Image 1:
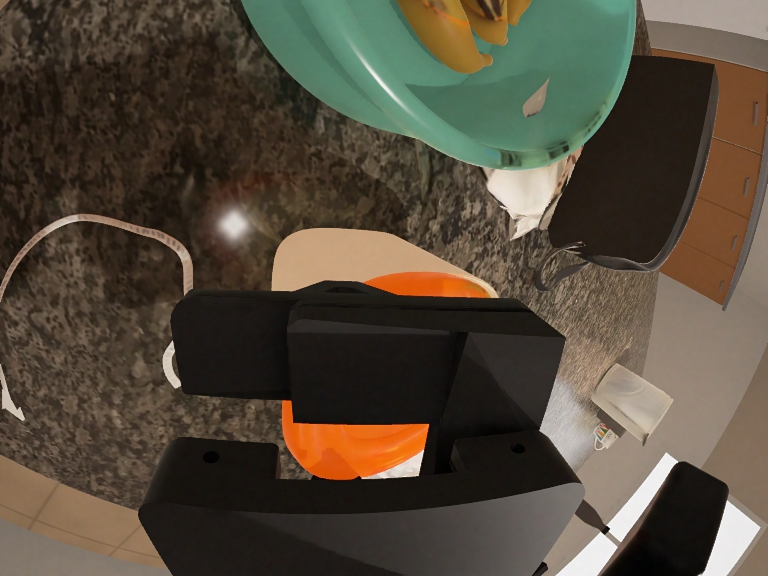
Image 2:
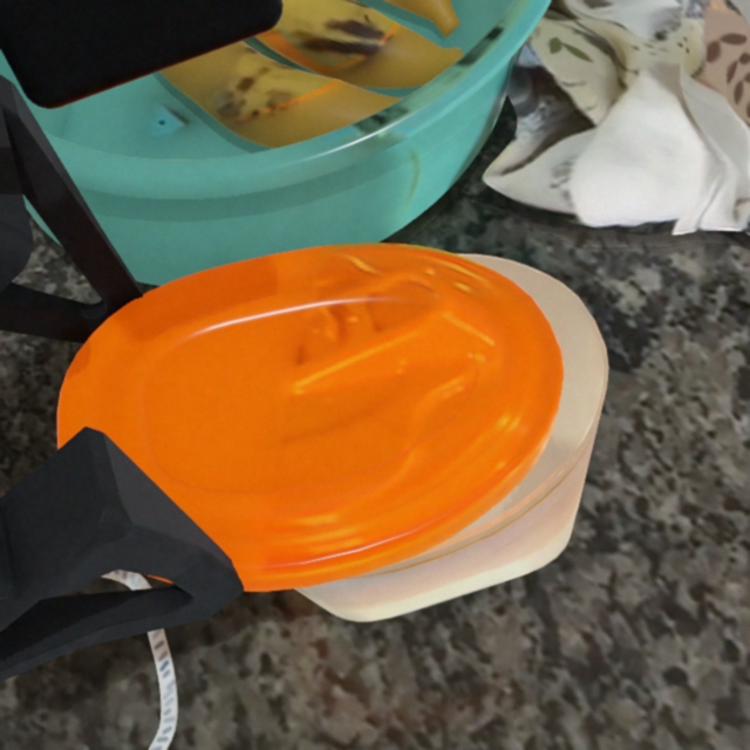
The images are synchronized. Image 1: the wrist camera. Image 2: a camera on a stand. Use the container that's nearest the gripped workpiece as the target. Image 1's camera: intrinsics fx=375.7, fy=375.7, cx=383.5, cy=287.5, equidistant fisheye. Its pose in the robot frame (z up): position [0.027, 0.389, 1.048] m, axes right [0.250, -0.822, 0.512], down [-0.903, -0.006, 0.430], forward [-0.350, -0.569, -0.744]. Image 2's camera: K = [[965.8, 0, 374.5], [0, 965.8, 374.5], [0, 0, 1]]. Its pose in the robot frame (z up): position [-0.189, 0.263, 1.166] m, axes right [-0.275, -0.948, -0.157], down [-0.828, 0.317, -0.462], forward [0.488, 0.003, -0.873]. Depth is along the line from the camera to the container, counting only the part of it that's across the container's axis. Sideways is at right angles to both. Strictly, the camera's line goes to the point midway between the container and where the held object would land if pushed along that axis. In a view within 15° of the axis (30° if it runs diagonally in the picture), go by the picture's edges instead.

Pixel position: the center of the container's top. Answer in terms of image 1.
[422, 350]
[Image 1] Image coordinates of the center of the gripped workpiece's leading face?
[406, 374]
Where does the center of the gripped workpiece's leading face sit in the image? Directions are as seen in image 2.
[316, 406]
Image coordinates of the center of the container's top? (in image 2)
[392, 399]
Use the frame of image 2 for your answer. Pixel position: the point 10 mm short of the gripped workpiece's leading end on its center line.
[313, 383]
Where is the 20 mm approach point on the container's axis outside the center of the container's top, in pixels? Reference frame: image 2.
[381, 365]
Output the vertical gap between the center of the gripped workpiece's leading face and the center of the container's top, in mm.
13.9
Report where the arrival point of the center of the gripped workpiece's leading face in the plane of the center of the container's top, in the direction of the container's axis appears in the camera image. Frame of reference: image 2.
[327, 428]
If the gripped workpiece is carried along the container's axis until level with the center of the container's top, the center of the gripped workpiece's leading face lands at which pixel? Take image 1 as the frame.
[391, 358]
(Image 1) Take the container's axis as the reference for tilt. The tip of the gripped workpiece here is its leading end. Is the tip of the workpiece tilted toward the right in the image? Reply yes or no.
no
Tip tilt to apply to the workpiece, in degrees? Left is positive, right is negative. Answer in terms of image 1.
-12°
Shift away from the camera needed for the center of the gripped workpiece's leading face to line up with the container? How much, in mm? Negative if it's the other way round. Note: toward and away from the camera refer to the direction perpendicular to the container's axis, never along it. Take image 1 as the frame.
14.0
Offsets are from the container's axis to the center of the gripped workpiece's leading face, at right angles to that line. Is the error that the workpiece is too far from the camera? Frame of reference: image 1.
No
